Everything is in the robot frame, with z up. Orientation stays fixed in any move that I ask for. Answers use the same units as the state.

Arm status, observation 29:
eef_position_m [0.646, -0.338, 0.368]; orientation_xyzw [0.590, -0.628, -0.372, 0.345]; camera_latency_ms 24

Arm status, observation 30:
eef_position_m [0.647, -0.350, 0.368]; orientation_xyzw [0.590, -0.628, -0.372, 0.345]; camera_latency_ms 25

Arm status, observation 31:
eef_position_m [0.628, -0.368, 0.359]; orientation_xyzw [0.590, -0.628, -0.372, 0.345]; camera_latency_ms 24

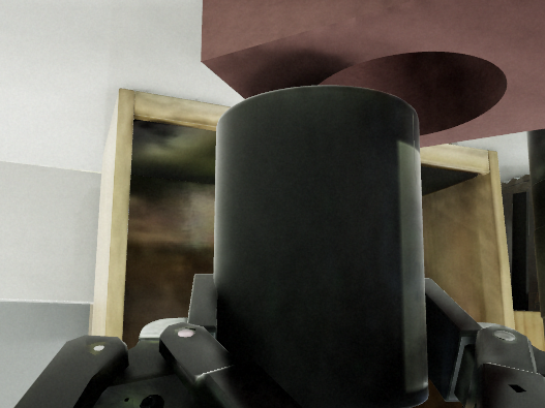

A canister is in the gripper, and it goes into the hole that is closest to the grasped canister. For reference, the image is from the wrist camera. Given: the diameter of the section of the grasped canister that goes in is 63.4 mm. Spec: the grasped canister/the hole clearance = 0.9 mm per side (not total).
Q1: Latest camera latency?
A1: 24 ms
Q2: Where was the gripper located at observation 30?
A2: [0.647, -0.350, 0.368]
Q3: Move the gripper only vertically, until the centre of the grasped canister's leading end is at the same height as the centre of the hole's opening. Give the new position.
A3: [0.628, -0.368, 0.347]
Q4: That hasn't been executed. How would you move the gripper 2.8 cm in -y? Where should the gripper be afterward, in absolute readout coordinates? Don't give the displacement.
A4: [0.628, -0.396, 0.359]
